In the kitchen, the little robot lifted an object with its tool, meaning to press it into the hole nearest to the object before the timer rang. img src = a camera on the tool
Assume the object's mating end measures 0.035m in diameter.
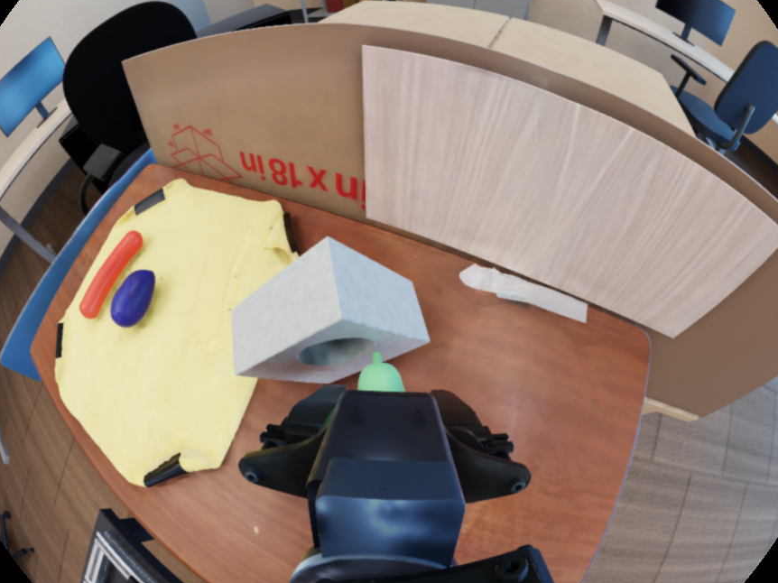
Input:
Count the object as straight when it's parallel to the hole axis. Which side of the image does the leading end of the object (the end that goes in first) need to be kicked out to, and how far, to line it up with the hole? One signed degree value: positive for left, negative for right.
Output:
7°

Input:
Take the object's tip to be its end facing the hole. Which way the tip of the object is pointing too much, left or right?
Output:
It points too much to the right.

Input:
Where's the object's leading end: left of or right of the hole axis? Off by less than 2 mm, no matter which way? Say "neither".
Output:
Right

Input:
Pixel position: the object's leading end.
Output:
(376, 352)

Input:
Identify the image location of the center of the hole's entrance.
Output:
(336, 352)

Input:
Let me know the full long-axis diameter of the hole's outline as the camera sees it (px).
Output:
80 px

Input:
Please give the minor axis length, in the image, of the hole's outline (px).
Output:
24 px

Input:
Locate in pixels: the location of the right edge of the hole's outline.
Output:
(376, 344)

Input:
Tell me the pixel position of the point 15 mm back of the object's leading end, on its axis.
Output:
(379, 381)

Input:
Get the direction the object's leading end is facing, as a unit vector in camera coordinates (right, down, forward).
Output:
[-0.11, -0.86, 0.50]

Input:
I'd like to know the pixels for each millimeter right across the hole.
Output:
2.0

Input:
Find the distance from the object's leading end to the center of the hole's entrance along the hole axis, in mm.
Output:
3.6 mm

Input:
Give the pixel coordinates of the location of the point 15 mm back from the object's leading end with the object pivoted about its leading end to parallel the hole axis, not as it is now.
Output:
(383, 380)

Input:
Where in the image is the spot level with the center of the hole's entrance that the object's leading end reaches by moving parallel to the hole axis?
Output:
(374, 345)
